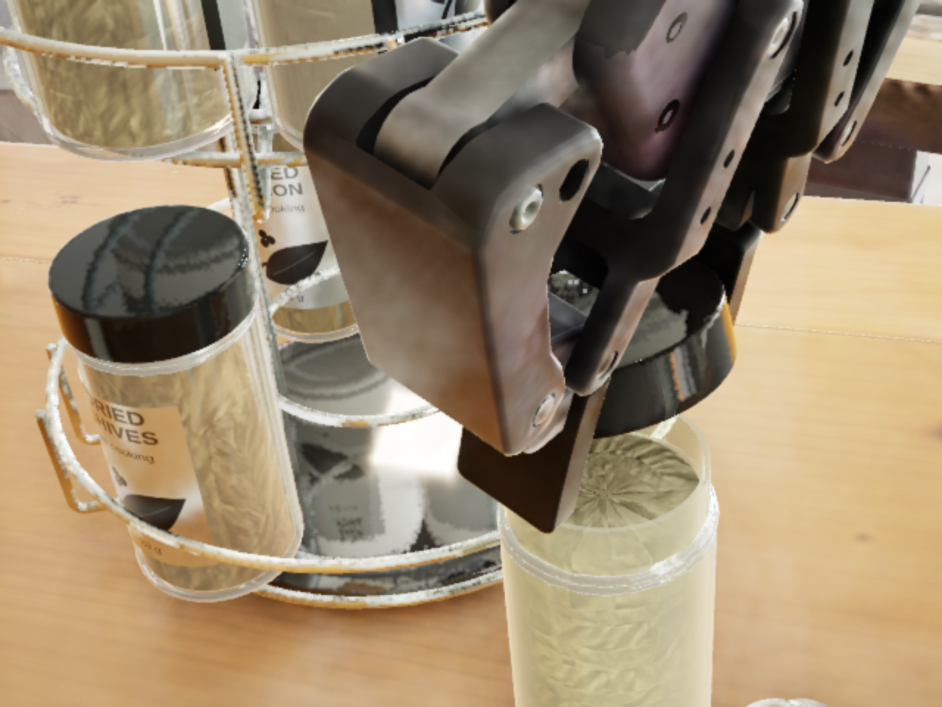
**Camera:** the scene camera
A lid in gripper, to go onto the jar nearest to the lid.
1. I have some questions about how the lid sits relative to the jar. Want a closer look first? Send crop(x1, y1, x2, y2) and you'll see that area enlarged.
crop(370, 240, 820, 690)
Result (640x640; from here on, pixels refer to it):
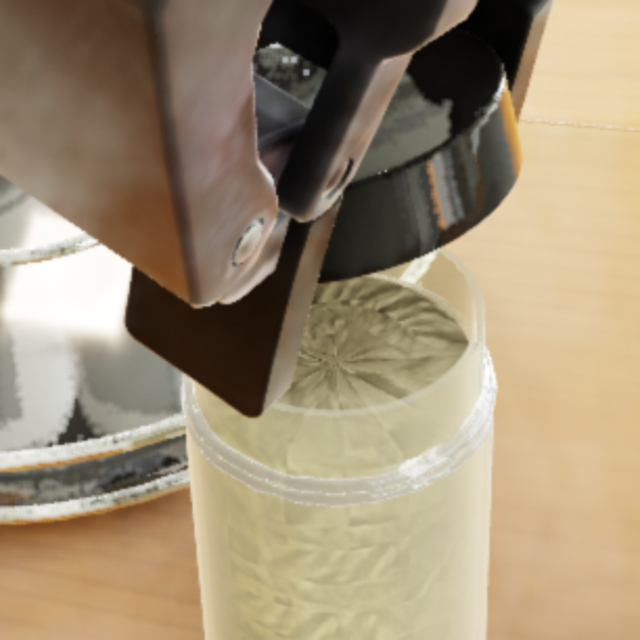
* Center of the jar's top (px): (334, 311)
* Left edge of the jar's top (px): (185, 314)
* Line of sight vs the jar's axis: 48.3 degrees
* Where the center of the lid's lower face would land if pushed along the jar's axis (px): (350, 314)
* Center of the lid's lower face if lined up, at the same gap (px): (330, 182)
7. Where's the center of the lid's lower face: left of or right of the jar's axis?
Right
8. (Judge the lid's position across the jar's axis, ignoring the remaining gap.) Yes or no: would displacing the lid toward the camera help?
No
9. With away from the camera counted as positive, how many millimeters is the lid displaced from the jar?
-0.9 mm
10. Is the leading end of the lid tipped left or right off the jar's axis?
Right
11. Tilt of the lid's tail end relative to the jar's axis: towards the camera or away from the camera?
Away
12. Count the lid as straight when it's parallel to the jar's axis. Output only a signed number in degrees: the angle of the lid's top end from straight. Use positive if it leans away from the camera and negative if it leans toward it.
8.8
